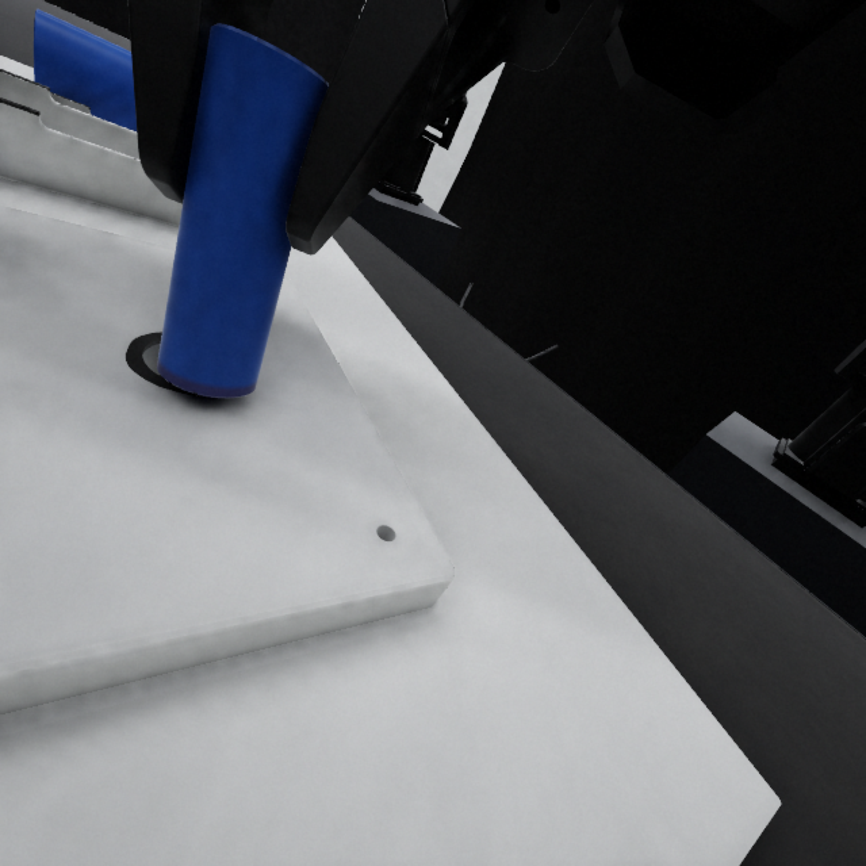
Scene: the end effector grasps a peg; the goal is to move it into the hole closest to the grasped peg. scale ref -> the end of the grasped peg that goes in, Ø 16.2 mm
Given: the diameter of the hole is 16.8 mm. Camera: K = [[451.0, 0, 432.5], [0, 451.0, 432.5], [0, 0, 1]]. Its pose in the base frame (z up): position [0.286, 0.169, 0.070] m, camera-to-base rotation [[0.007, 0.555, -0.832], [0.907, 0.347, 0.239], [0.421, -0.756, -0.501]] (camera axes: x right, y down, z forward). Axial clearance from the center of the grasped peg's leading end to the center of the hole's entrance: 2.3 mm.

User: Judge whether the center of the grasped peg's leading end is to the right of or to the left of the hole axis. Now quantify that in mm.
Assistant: right, 2.7 mm
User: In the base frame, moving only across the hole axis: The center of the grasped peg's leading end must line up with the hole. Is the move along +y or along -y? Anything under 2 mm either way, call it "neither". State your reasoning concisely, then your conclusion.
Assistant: Move right ≈ -2.7 mm, along [-0.29, 0.96, 0.00]
Move to the far side ≈ 8.2 mm, along [-0.96, -0.29, 0.00]
y: -2.7 × 0.96 + 8.2 × -0.29 = -5.0 mm
=> -y
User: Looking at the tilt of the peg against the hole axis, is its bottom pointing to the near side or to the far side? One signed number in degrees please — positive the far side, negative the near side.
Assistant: -9
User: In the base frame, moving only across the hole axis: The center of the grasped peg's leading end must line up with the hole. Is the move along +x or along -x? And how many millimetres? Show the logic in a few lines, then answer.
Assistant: Move right ≈ -2.7 mm, along [-0.29, 0.96, 0.00]
Move to the far side ≈ 8.2 mm, along [-0.96, -0.29, 0.00]
x: -2.7 × -0.29 + 8.2 × -0.96 = -7.1 mm
=> -x, 7.1 mm
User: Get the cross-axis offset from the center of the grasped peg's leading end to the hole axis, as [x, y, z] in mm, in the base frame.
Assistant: [-7.0, -5.0, 0.0]
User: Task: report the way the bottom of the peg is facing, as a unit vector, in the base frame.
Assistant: [0.16, 0.05, -0.99]
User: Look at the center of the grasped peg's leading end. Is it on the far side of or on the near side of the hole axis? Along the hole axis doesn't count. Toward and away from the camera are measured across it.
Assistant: near side
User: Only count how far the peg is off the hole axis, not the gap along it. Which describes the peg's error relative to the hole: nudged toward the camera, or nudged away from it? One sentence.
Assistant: It's nudged toward the camera.
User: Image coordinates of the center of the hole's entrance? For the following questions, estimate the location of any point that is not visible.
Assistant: (194, 362)
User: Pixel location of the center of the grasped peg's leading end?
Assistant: (208, 378)
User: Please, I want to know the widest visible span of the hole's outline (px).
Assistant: 102 px
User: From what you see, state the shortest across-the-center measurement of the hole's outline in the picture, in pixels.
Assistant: 47 px
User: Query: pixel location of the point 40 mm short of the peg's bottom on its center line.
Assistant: (258, 135)
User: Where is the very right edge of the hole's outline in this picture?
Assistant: (242, 372)
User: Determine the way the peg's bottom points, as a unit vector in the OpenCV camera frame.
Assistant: [-0.37, 0.85, 0.37]
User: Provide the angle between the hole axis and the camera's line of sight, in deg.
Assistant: 58 degrees
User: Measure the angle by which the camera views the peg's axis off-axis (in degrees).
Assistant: 66 degrees
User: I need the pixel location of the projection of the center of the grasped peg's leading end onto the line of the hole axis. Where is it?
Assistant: (196, 351)
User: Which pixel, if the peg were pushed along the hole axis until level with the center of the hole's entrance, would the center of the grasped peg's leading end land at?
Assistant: (206, 388)
